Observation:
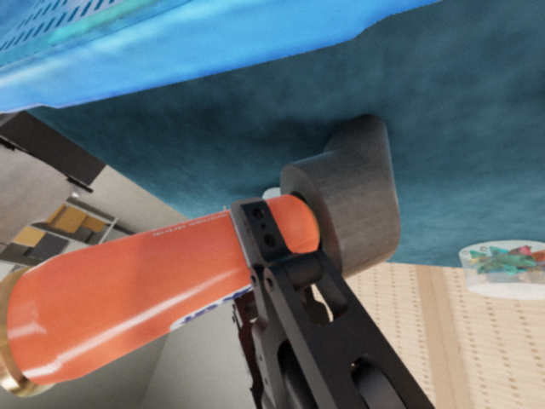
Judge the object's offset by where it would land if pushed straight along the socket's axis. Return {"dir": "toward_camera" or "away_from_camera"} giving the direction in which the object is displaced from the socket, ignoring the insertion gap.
{"dir": "toward_camera"}

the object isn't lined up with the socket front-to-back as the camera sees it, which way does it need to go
back, away from the camera

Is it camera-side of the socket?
Yes.

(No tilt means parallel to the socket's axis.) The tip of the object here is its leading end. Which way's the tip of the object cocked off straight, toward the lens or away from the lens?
Away
